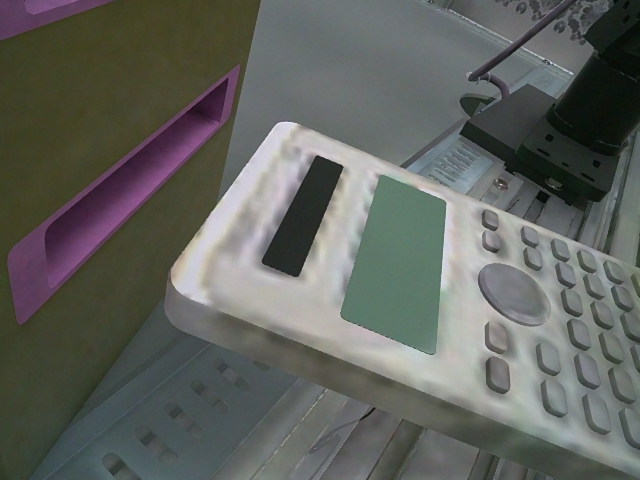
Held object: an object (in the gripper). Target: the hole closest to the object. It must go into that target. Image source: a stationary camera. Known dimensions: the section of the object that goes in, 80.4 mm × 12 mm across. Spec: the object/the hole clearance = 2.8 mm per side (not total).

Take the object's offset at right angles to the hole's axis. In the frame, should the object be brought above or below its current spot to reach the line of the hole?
Above
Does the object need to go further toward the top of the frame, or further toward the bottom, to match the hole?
Further toward the top
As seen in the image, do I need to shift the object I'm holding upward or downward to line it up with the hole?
upward
